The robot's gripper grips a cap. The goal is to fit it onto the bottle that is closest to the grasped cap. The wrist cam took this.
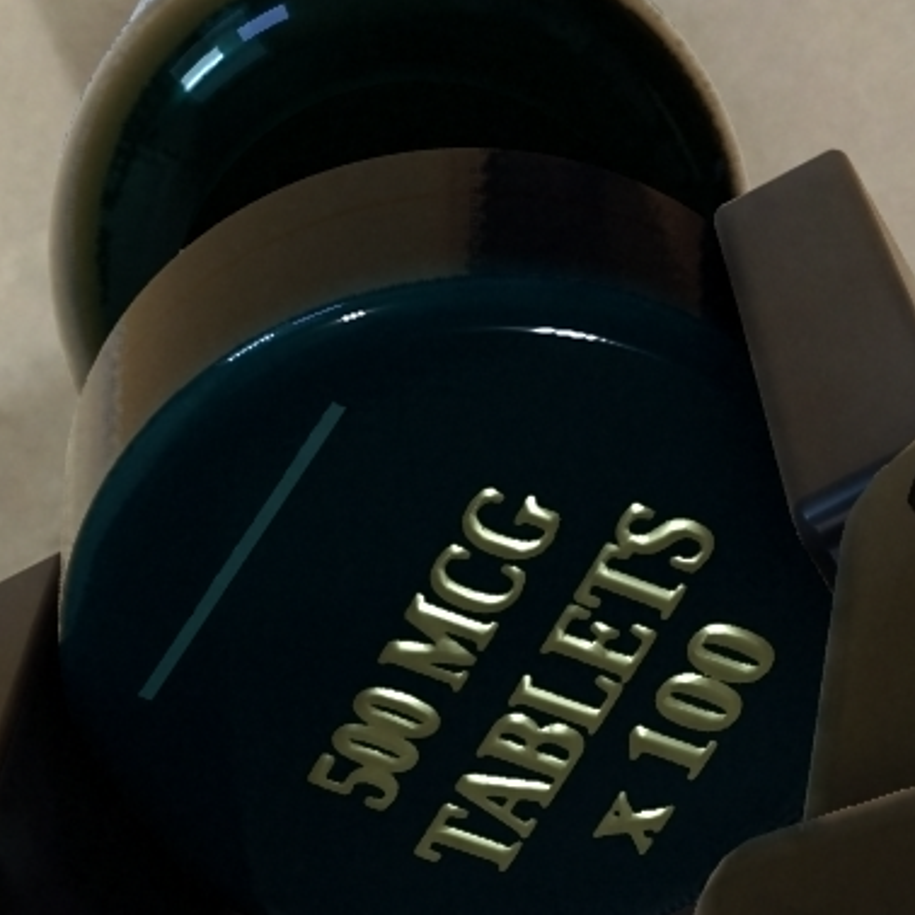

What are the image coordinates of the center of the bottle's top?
(419, 330)

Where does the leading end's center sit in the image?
(449, 487)

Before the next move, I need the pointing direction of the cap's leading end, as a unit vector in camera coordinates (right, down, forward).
[-0.03, -0.41, 0.91]

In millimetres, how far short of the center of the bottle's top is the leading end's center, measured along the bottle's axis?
Unclear when looking along the axis: roughly 16 to 33 mm. A side view would settle it.

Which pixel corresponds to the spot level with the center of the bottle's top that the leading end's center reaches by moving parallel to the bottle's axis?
(427, 387)

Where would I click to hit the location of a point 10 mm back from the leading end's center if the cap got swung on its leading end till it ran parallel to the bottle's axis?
(462, 542)

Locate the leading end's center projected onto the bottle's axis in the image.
(440, 420)

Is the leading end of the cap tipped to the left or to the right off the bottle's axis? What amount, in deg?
Left, 2 degrees

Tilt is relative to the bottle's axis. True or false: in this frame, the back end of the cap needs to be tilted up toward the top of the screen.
True

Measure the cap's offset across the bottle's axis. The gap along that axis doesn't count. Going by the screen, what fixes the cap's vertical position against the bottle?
Bring it higher

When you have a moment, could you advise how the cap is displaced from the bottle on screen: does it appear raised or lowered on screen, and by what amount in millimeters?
Lowered, 3.5 mm
